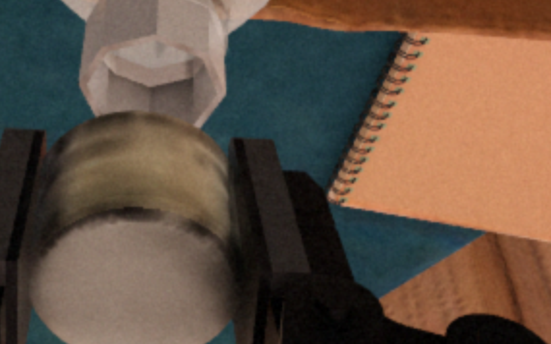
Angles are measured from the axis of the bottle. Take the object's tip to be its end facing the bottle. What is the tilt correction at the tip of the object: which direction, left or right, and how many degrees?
Right, 1.8°

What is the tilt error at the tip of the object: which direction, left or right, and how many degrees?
Left, 1.8°

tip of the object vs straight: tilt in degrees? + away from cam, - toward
+9.8°

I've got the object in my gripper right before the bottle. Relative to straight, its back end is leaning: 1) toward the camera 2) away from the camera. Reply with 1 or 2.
1

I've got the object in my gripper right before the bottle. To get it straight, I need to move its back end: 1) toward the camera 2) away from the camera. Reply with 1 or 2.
2

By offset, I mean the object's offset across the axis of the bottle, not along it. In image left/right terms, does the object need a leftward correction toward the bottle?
No

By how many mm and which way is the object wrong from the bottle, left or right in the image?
2.1 mm left

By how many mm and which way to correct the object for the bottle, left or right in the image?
2.1 mm right
